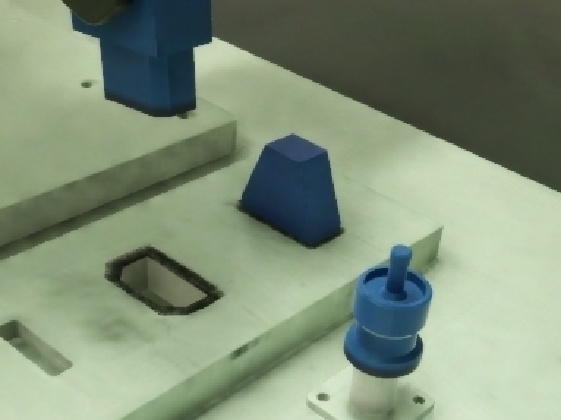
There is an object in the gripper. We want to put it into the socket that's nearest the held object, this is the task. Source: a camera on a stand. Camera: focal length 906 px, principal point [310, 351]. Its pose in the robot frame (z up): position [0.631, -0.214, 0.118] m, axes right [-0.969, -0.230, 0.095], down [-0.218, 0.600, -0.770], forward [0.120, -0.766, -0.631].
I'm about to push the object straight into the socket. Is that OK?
Not yet. Tilt the object's rear end 3.0 degrees right and 5.5 degrees towards the camera, pivoting on its leading end. Move the object 1.7 mm right and 2.4 mm towards the camera. Then guide it straight in.
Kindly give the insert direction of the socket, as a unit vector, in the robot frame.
[0.00, 0.00, -1.00]
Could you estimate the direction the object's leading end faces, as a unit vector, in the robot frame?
[-0.08, 0.07, -0.99]
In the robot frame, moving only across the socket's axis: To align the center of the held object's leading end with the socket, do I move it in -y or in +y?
+y
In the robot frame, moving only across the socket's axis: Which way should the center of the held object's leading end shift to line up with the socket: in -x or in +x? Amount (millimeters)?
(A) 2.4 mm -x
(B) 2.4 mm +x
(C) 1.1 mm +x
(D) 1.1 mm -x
A
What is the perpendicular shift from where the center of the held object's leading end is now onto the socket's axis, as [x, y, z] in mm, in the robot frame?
[-2.4, 1.6, 0.0]
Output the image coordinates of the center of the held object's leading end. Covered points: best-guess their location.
[146, 102]
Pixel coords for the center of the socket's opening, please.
[159, 282]
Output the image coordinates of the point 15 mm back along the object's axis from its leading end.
[139, 9]
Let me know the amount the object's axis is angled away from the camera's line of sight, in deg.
71.1 degrees
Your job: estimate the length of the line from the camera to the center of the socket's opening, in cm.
17.7 cm
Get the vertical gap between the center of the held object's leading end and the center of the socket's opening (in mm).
35.6 mm
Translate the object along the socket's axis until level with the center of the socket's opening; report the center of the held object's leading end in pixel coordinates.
[150, 275]
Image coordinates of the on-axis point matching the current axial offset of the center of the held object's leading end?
[156, 108]
